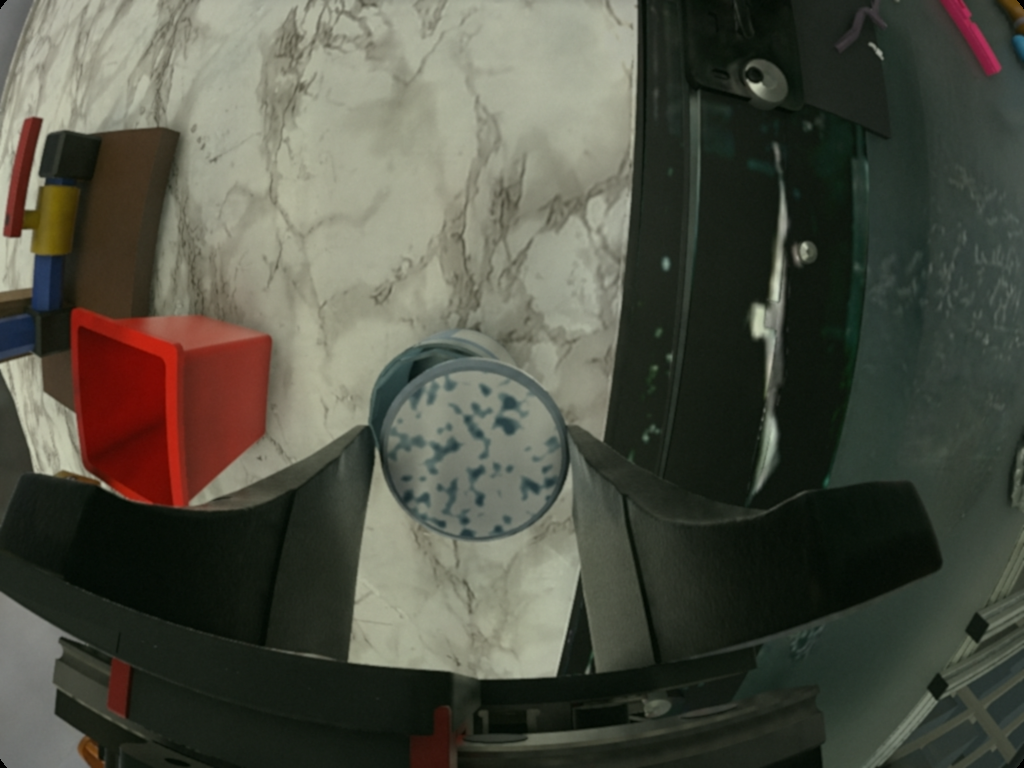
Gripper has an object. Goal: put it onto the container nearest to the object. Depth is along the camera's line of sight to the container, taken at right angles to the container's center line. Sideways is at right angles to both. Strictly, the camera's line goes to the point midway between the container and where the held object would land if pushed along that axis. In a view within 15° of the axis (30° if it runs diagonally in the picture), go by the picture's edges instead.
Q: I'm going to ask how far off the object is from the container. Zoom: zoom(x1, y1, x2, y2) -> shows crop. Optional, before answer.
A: zoom(310, 230, 710, 630)
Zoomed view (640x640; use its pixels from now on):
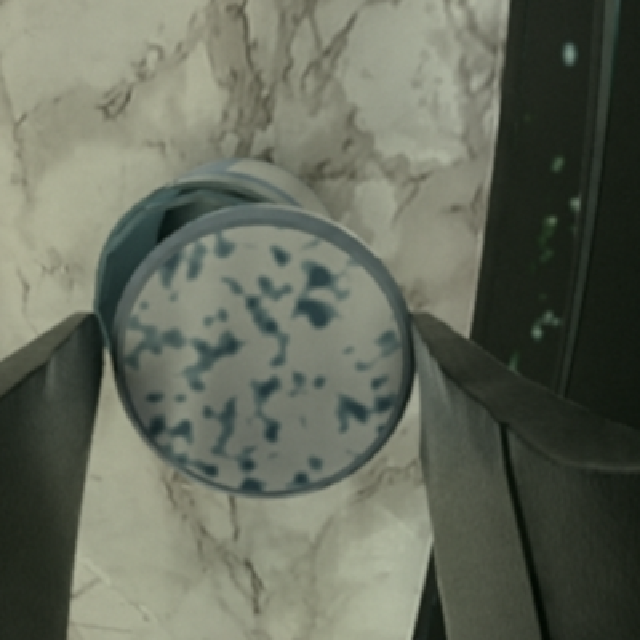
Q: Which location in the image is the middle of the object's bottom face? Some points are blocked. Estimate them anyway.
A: (264, 350)
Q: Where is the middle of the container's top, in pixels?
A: (202, 312)
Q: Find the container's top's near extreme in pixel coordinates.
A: (255, 209)
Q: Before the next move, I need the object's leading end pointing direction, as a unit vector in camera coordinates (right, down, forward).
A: [-0.03, -0.14, 0.99]
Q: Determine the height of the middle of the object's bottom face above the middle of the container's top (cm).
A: 1.72
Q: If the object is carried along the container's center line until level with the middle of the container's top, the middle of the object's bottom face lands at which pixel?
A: (274, 324)
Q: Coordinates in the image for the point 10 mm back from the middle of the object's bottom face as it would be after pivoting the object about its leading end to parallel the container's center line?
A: (257, 368)
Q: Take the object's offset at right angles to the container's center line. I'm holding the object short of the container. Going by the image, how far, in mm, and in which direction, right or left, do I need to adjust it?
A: 16.9 mm, left
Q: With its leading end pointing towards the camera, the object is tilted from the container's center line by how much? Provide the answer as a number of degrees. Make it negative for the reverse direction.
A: -7
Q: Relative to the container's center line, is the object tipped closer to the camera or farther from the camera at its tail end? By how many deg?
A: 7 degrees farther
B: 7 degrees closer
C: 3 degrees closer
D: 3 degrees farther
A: B
